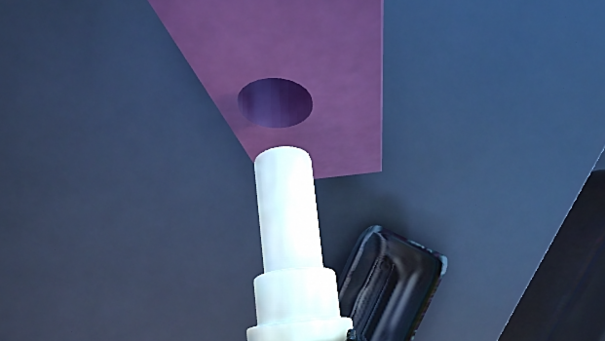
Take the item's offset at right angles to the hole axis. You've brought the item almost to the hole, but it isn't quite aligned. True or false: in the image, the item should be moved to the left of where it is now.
True
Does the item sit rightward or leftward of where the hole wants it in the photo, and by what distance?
Rightward, 2 mm
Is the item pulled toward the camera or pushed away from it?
pulled
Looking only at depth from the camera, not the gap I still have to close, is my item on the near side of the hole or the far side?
It's on the near side.
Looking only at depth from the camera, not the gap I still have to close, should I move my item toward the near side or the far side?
Toward the far side.
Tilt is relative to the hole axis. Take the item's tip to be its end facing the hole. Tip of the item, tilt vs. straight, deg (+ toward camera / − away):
2°
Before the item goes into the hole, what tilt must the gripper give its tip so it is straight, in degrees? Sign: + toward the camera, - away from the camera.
-2°
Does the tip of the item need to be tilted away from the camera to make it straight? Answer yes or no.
yes
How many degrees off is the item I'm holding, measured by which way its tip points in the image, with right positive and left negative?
-5°
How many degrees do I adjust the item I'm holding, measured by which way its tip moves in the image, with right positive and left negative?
5°
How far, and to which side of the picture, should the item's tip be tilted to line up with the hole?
5° to the right
